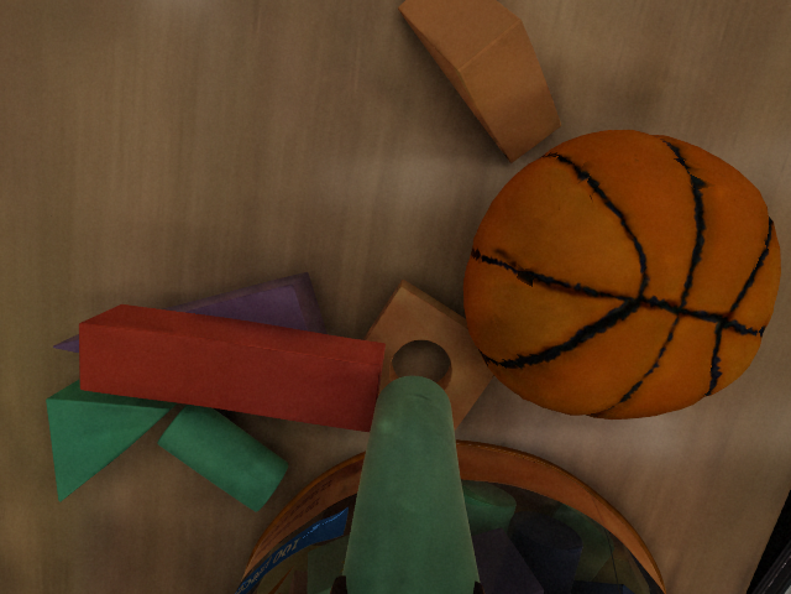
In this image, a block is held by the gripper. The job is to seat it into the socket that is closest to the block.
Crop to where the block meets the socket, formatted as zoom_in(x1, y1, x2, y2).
zoom_in(210, 224, 580, 594)
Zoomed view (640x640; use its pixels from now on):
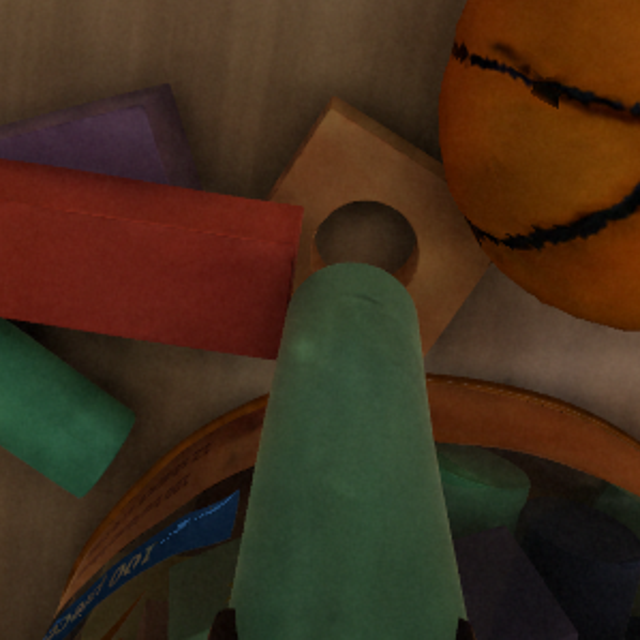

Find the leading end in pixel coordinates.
(351, 322)

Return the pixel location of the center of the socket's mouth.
(363, 254)

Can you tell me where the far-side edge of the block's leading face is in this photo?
(349, 382)

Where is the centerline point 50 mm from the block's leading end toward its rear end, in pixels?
(350, 420)

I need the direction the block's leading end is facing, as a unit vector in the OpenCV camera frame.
[0.04, -0.22, 0.97]

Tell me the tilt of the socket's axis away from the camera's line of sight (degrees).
22°

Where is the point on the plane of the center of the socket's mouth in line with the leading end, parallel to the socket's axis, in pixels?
(355, 247)

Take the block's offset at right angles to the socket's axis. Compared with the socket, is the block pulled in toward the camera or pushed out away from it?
Pulled in

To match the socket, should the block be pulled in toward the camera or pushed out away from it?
Pushed out

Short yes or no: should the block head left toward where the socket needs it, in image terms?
No

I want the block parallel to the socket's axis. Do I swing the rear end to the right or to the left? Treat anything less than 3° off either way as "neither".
neither
